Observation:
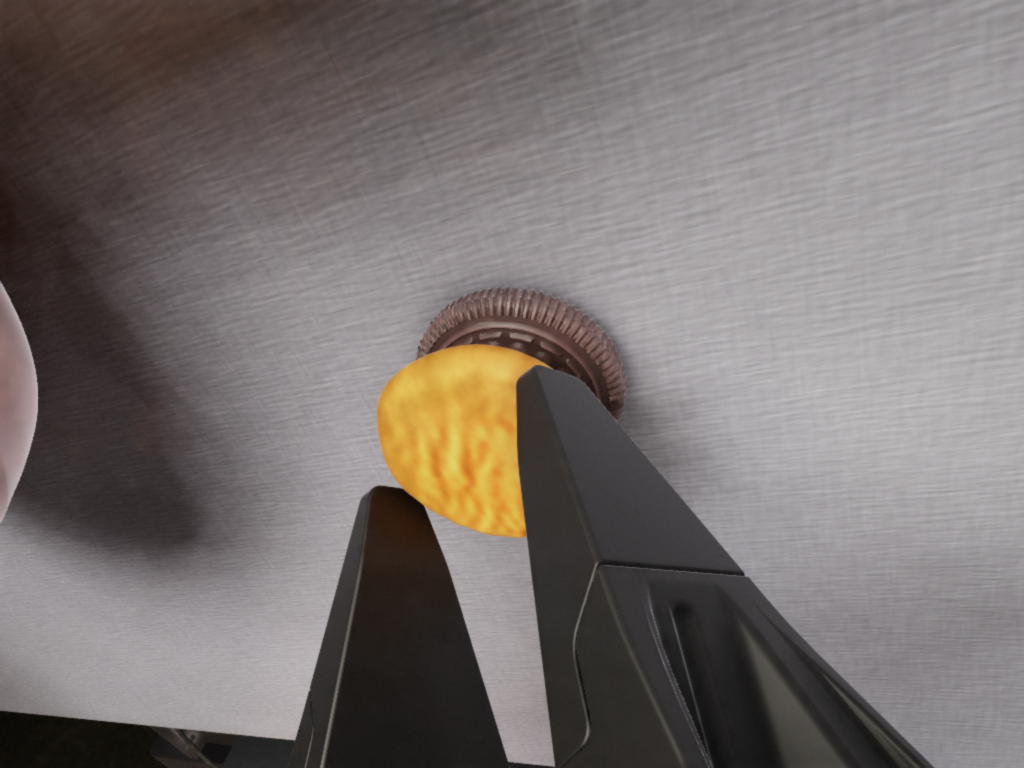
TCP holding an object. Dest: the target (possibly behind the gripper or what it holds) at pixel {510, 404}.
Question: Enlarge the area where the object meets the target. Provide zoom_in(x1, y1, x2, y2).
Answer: zoom_in(300, 210, 710, 620)
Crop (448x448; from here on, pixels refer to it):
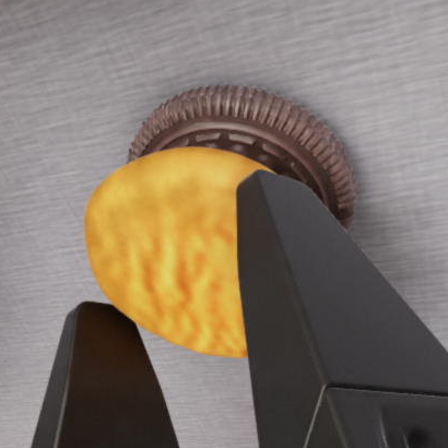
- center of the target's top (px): (230, 212)
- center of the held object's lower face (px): (217, 250)
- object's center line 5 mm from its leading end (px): (208, 271)
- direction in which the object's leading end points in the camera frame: [0.26, -0.62, 0.74]
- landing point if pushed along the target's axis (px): (237, 193)

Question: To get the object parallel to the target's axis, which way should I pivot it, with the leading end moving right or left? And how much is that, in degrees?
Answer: 1° left

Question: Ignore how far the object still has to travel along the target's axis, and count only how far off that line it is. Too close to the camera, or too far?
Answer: Too close.

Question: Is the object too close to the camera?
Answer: Yes.
